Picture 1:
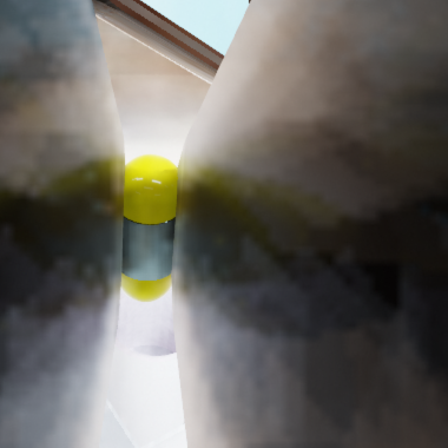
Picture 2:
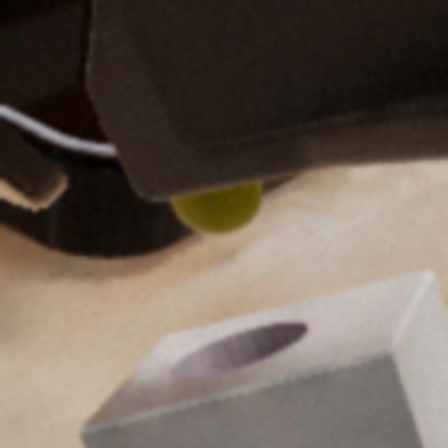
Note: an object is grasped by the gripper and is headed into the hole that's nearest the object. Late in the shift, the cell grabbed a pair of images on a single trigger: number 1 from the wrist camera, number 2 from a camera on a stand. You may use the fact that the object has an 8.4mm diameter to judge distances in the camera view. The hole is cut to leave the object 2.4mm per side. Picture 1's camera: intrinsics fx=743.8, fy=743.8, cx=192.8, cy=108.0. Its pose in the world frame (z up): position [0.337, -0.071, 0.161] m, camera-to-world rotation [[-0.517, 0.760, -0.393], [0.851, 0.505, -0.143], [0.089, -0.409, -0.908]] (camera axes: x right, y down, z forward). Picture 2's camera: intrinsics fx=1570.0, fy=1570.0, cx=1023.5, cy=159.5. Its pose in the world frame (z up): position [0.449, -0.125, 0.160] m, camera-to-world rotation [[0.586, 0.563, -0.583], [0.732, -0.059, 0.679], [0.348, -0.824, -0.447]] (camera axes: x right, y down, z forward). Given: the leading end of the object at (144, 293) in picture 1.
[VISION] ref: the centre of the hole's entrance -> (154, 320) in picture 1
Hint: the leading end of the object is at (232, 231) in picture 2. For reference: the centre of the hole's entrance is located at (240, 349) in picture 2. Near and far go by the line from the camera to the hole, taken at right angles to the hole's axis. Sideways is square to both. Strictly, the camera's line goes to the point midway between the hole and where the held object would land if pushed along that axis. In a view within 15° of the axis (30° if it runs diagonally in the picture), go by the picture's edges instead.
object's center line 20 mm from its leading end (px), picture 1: (151, 172)
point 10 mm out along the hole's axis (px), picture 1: (159, 272)
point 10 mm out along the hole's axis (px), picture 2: (206, 258)
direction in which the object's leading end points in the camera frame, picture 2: [0.21, 0.93, 0.29]
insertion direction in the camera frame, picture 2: [0.20, 0.94, 0.27]
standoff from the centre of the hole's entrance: 13.2 mm
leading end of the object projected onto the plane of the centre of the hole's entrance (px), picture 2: (277, 355)
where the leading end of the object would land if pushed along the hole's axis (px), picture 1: (139, 359)

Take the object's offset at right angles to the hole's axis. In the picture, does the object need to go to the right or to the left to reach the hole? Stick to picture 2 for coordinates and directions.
It needs to go to the left.

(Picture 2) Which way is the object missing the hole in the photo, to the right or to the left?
It's missing it to the right.

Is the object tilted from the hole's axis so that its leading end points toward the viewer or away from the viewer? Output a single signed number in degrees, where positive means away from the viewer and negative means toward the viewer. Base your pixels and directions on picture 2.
1

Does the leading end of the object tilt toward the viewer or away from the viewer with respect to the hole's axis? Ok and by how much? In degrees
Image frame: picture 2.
away, 1°

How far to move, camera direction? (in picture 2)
7.0 mm away from the camera.

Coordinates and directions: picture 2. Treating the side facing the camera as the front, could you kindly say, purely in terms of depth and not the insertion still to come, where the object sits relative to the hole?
In front of it

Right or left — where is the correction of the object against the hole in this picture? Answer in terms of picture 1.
Right

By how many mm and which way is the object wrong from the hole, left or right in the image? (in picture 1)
1.7 mm left
